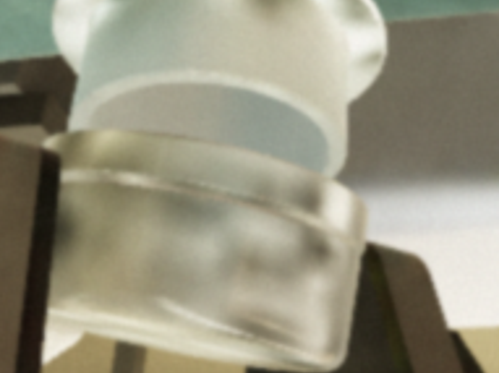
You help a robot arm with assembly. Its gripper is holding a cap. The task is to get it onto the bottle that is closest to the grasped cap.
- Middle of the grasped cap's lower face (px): (203, 183)
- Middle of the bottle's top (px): (206, 150)
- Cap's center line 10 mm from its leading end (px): (178, 308)
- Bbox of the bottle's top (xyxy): [67, 76, 346, 209]
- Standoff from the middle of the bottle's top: 4.0 mm
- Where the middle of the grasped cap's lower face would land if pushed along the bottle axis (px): (208, 140)

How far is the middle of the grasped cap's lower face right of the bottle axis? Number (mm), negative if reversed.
0.0

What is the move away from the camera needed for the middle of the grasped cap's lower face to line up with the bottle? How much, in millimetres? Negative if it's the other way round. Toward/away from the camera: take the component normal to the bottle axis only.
1.8

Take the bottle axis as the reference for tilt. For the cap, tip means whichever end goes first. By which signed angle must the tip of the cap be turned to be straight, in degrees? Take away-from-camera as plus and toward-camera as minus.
+12°

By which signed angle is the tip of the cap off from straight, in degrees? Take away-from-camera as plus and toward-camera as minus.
-12°
